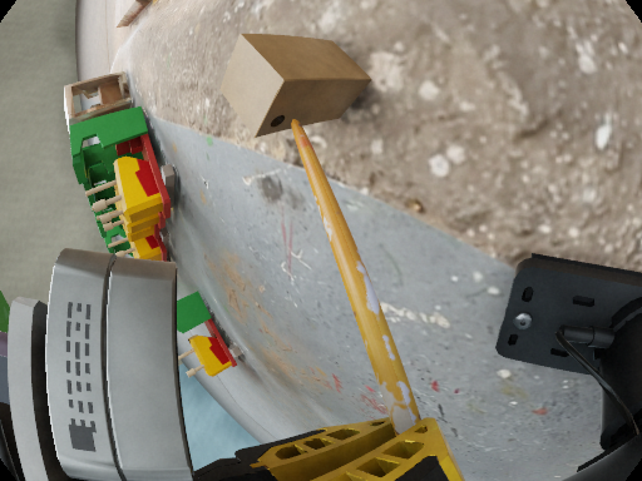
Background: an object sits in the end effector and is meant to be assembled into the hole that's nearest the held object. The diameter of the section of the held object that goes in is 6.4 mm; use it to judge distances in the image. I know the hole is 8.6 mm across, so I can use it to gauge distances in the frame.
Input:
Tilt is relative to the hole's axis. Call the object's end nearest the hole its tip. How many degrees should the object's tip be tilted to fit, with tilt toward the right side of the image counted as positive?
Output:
-12°

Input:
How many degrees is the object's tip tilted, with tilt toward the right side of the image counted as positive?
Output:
12°

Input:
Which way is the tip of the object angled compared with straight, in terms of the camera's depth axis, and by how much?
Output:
Away from the camera, 17°

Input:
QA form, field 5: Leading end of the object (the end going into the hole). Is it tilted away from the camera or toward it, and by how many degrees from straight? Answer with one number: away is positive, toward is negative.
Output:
17°

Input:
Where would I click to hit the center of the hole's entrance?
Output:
(277, 121)

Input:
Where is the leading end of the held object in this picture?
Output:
(294, 120)

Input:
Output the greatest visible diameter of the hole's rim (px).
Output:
17 px

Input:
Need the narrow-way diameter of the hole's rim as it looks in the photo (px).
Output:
8 px

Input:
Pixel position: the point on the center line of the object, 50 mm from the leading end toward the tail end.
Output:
(328, 205)

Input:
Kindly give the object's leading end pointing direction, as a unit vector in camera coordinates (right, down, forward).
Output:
[-0.32, -0.90, 0.28]

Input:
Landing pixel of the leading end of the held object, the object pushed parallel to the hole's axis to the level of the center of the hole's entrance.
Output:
(287, 112)

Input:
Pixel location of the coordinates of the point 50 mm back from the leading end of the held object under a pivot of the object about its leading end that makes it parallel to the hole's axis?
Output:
(355, 199)
